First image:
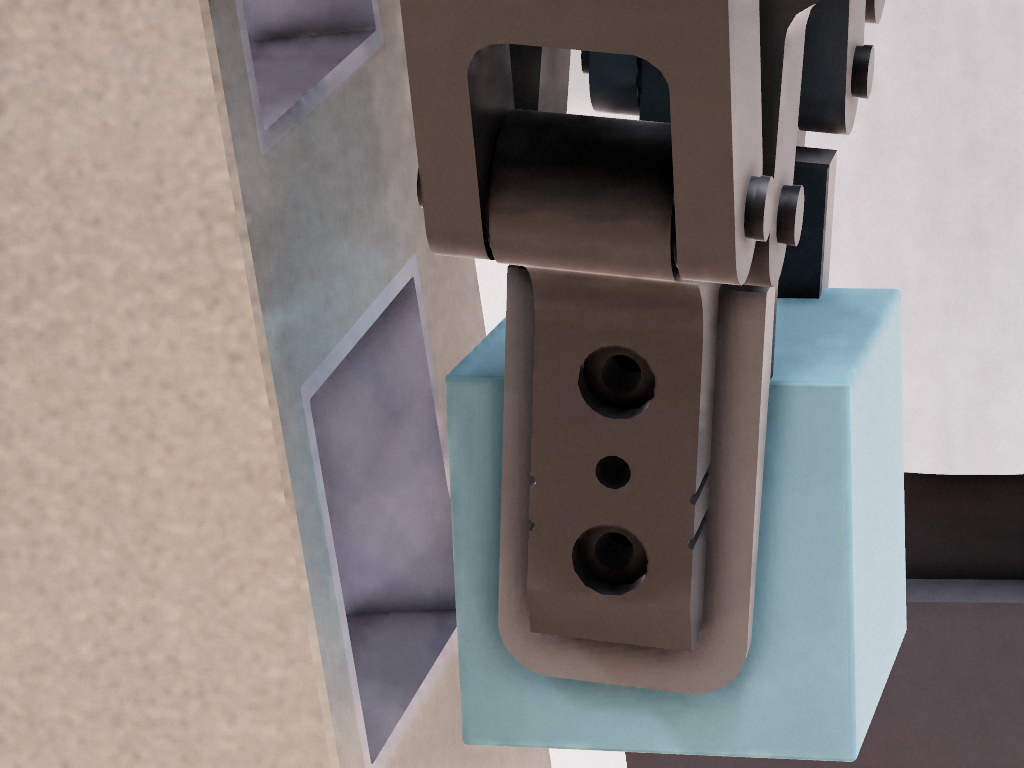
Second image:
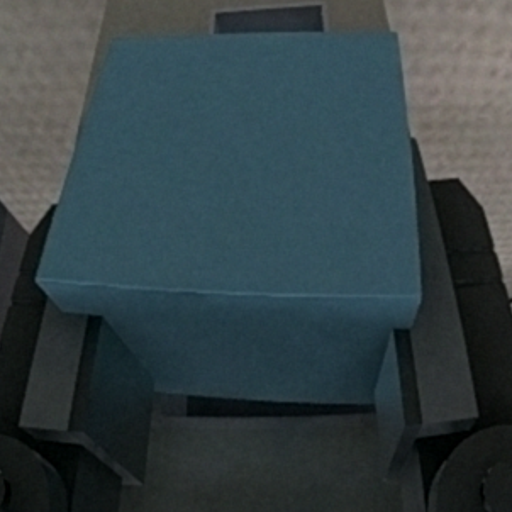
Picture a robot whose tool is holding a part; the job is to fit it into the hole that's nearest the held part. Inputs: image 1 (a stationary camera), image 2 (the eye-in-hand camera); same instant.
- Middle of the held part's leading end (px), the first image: (499, 505)
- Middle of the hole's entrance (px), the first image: (393, 511)
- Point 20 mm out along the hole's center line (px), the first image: (601, 500)
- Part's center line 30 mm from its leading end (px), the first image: (820, 514)
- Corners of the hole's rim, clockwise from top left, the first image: (414, 274), (467, 609), (371, 766), (309, 399)
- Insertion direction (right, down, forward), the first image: [-0.96, 0.06, 0.26]
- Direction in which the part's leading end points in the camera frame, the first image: [-0.97, -0.02, 0.23]
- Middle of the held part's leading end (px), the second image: (266, 291)
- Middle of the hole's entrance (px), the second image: (272, 312)
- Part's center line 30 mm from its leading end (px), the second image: (243, 172)
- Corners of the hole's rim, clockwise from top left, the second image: (171, 223), (374, 213), (391, 411), (157, 416)
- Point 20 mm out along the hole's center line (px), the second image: (261, 266)
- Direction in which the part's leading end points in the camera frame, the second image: [0.13, 0.64, 0.76]
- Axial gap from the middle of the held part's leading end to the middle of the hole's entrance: 10 mm
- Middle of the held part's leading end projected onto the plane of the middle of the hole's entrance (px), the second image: (271, 312)
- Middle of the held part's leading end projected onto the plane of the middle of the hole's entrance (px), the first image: (394, 511)

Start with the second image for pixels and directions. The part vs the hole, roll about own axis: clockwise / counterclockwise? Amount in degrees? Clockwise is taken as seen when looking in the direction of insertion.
Clockwise, 4 degrees

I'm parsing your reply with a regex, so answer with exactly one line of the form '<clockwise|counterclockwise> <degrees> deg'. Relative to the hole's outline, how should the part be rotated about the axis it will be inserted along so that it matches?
counterclockwise 4 deg

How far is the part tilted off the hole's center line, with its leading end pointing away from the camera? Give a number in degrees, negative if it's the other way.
-5

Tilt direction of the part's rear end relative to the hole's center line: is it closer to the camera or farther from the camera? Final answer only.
Farther

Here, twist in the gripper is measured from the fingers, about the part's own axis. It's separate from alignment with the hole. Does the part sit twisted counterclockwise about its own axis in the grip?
No

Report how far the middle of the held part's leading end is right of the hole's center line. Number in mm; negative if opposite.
0

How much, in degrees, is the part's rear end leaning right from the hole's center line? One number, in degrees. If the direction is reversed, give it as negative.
+1

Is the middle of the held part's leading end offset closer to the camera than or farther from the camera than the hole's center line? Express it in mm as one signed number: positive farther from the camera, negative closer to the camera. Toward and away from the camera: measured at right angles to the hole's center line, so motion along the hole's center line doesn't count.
0
